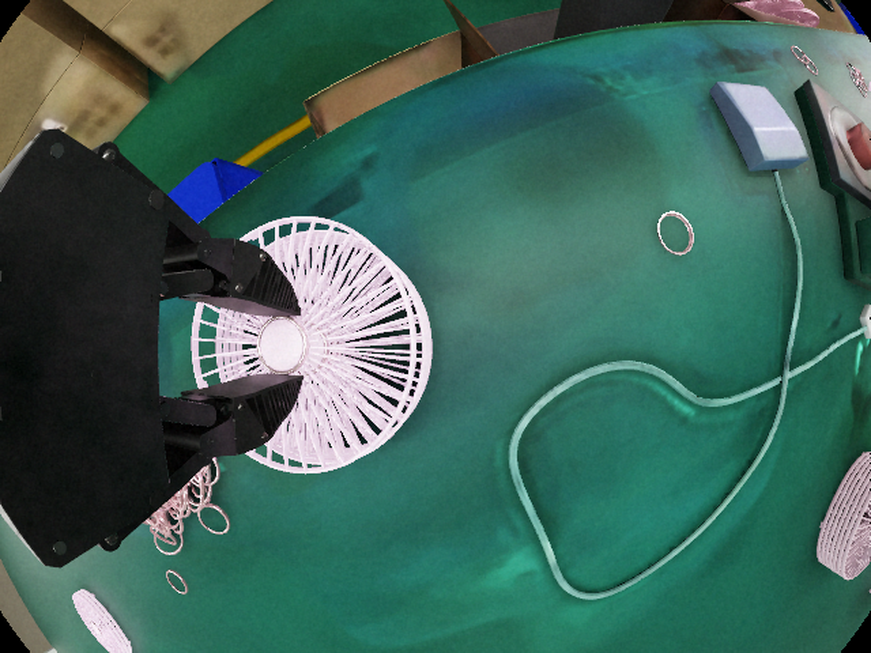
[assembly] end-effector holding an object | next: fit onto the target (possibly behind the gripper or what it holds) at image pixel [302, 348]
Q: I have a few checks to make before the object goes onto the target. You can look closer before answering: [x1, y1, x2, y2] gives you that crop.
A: [180, 190, 540, 550]
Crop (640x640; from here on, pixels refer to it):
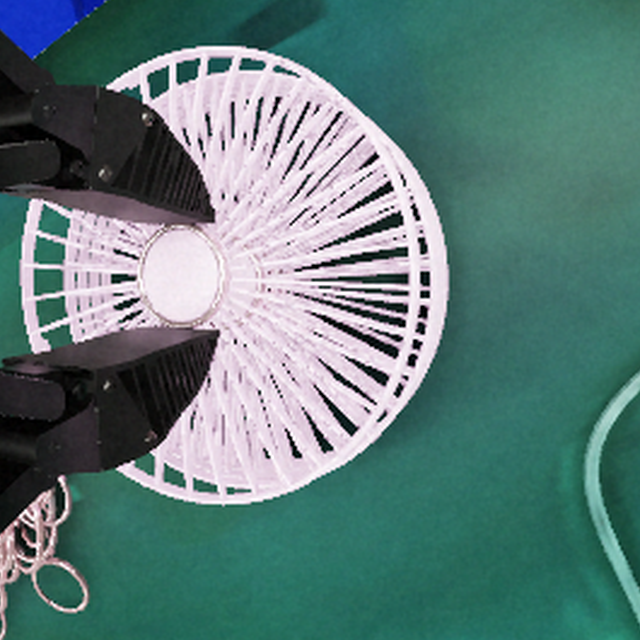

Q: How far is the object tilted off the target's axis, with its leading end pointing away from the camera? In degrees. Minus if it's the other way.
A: 0

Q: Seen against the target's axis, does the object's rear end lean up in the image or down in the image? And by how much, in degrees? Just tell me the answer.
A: up, 1 deg

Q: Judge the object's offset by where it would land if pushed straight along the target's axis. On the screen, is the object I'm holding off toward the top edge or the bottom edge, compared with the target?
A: top

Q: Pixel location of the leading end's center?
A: (198, 275)

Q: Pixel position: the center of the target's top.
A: (218, 281)

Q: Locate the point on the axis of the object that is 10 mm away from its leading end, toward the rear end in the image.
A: (182, 275)

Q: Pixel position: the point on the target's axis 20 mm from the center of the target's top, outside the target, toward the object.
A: (188, 283)

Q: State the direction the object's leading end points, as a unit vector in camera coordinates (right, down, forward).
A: [0.10, 0.04, 0.99]

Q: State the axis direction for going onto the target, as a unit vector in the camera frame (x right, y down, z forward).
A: [0.10, 0.03, 0.99]

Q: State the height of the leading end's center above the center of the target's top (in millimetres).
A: 9.2 mm

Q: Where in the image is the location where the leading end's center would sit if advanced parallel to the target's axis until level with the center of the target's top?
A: (211, 275)

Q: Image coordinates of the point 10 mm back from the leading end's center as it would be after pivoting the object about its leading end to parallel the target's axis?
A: (182, 276)

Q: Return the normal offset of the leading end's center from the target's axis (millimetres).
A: 3.2 mm
